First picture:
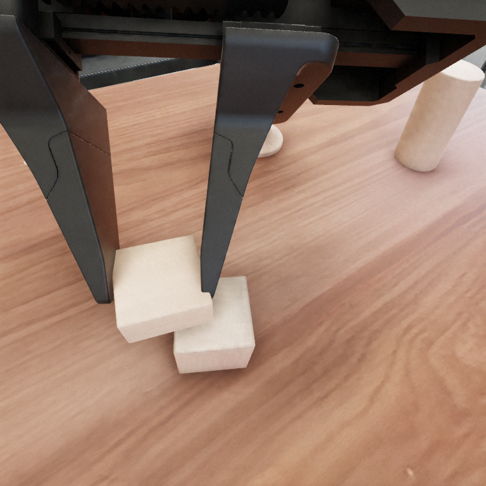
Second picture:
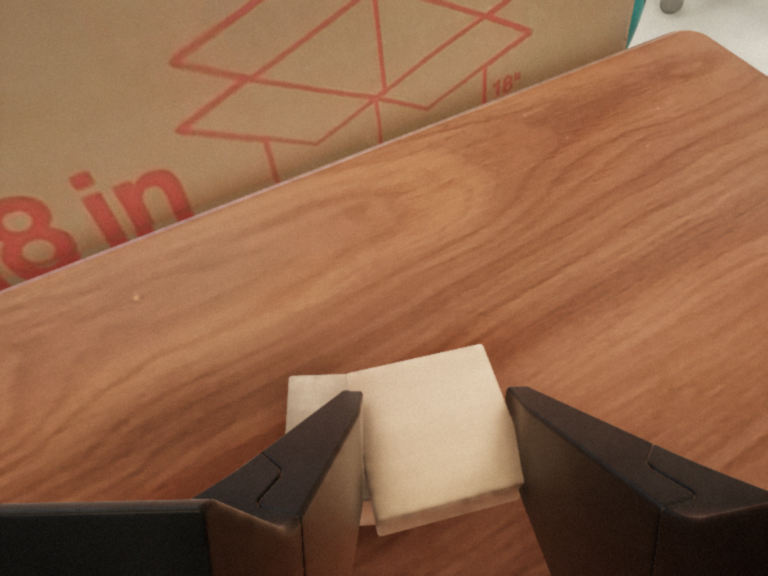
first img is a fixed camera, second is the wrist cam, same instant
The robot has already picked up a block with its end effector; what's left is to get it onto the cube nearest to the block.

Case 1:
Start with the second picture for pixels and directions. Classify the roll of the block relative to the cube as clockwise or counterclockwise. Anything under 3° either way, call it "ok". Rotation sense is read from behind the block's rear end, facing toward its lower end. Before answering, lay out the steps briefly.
Across its lower end, its midline runs from (362, 465) to (494, 433)
Matched to the cube, that would run from (360, 451) to (498, 446)
So it's rolled about 12° counterclockwise
Final answer: counterclockwise
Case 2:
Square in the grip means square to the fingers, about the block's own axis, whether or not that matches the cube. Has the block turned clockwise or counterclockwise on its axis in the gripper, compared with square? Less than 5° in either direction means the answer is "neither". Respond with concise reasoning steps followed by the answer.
Across its lower end, its midline runs from (362, 465) to (494, 433)
Square in the fingers, that would run from (360, 450) to (498, 447)
So it's rolled about 13° counterclockwise
Final answer: counterclockwise
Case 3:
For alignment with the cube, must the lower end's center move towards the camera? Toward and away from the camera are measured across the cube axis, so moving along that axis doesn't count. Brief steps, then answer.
The second picture: lower end at (429, 449), cube at (348, 432)
The first picture: lower end at (165, 296), cube at (213, 310)
Let g be the gap along the axis, d the offset away from the second picture's camera, and s the offset to the right in the second picture
s ≈ 17.4 mm
In the second picture it looks -7.0 mm out along the axis: 0.31 g + 0.93 d - 0.21 s = -7.0
In the first picture it looks 5.5 mm out along the axis: 0.4 g - 0.91 d - 0.03 s = 5.5
Solving: g = 3.9 mm, d = -4.9 mm
Final answer: no
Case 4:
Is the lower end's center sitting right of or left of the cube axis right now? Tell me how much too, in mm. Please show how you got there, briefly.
Lower end at (429, 449), cube at (348, 432)
Gap along the axis ≈ 3.8 mm
Pushed straight on, it lands at (428, 454)
Its miss has a component of 79.4 px right
Scale that way ≈ 4.56 px/mm
Offset = 79.4 / 4.56 = 17.4 mm
Final answer: right, 17.4 mm
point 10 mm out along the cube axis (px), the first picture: (213, 298)
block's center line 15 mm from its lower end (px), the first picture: (159, 276)
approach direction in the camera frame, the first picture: [-0.08, 0.59, 0.80]
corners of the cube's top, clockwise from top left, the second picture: (288, 374), (409, 369), (418, 499), (279, 505)
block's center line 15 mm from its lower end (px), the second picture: (434, 424)
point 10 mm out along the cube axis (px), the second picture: (345, 417)
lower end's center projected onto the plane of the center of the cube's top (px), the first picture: (166, 300)
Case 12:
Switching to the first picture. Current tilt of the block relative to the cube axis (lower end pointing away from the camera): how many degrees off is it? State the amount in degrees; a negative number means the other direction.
1
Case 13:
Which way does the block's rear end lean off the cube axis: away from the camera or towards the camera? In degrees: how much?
towards, 1°
